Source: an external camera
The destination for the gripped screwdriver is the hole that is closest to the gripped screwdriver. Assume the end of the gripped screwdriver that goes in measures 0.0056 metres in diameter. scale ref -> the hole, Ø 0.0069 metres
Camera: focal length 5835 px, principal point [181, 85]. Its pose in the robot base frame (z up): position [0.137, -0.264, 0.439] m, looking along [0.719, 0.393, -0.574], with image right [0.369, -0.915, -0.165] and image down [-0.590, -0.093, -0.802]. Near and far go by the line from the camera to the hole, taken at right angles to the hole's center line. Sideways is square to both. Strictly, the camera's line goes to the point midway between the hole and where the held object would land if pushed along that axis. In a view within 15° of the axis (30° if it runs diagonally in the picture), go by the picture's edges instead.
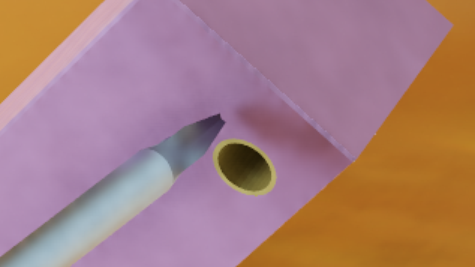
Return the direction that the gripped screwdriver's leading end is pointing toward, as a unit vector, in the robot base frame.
[0.97, -0.23, -0.13]

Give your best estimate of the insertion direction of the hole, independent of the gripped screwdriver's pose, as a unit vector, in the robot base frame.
[1.00, -0.09, 0.00]

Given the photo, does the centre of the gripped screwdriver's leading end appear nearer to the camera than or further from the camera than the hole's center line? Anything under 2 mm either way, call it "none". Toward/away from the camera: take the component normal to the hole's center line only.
Nearer

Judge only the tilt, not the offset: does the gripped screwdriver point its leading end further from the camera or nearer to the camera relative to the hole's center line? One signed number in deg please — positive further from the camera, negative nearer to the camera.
1

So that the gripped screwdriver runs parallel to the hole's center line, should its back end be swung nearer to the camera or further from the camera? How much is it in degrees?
Further, 1°

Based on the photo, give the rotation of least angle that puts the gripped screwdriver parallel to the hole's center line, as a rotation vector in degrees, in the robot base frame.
[-1, -8, 8]

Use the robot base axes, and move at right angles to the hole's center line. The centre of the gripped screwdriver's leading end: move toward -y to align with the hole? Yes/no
Yes

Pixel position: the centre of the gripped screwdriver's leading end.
[219, 119]

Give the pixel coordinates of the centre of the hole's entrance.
[244, 167]

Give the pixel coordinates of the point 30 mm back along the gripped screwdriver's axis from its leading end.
[63, 239]

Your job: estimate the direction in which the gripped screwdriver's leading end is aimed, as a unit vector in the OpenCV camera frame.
[0.58, -0.44, 0.68]

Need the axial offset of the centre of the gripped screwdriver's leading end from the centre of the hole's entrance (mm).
2.1 mm

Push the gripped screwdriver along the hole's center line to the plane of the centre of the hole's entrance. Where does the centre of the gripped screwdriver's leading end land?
[227, 108]

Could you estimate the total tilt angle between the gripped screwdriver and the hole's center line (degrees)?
11°
